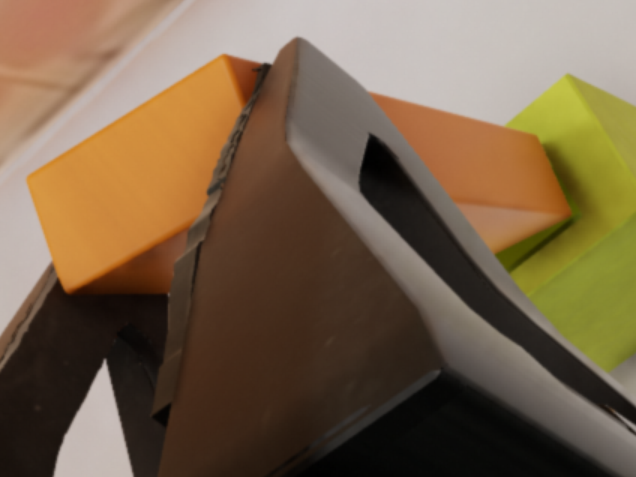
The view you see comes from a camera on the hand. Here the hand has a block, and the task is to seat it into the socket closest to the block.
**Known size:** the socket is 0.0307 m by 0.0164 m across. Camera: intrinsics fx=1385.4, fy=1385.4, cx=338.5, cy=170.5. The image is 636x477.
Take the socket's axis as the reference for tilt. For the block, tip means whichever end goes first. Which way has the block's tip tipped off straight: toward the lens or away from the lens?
Away from the lens, by 10°.
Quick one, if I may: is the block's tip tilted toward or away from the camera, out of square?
Away
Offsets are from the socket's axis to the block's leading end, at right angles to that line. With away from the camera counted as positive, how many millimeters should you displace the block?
0.7 mm
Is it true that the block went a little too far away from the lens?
No
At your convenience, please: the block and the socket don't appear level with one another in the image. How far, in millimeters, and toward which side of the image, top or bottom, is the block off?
Toward the top, 2.4 mm
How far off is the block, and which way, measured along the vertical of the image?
2.4 mm toward the top
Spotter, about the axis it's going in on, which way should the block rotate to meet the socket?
Counterclockwise
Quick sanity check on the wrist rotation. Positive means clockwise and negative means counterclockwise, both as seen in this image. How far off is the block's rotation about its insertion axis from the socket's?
10°
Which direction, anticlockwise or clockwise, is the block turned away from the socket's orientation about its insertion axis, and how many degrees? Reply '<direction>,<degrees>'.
clockwise,10
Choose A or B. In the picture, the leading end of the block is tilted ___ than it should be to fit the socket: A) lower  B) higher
B
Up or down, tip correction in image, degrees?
Down 4°
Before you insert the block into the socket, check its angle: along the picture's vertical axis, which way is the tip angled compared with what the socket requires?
Up
